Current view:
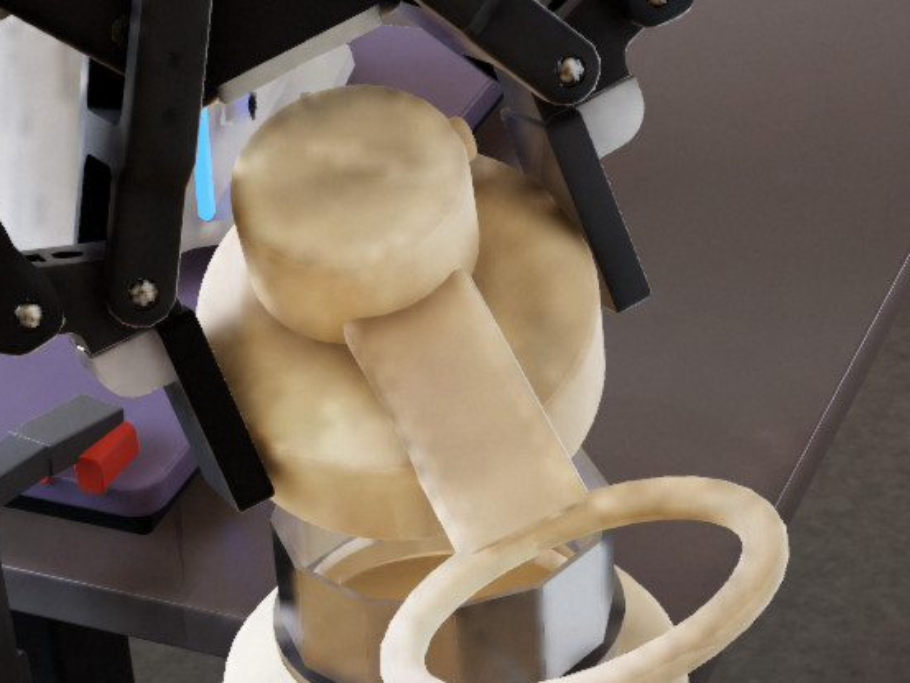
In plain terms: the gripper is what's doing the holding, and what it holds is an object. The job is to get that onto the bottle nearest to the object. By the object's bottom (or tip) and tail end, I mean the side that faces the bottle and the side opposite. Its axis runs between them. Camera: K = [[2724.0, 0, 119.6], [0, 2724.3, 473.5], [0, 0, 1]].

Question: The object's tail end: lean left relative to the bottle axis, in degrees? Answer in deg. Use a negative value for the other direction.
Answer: +4
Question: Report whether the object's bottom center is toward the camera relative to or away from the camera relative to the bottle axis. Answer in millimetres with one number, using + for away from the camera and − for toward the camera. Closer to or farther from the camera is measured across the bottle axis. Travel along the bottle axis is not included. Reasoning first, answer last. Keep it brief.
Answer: Bottom at (408, 375), bottle at (439, 505)
Gap along the axis ≈ 30.3 mm
Pushed straight on, it lands at (418, 511)
Its miss has a component of 4.2 px toward the camera
Scale that way ≈ 3.09 px/mm
Offset = 4.2 / 3.09 = 1.4 mm
So: -1.4
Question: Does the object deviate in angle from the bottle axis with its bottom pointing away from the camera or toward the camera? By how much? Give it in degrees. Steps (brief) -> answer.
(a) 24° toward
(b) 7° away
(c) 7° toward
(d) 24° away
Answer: If it were straight, the object would be seen about 58° from end-on
It's seen about 34° from end-on
Its tail end leans 58 - 34 = 24° toward the camera, so its bottom points away from the camera
So: d
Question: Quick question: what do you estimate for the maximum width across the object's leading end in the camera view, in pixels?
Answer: 391
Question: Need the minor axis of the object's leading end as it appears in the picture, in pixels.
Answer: 320
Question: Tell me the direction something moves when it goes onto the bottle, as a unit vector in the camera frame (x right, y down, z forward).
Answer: [0.12, 0.82, 0.56]
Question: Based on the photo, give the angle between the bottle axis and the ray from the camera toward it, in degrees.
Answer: 55
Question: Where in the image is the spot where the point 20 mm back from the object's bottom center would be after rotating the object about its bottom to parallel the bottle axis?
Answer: (401, 280)
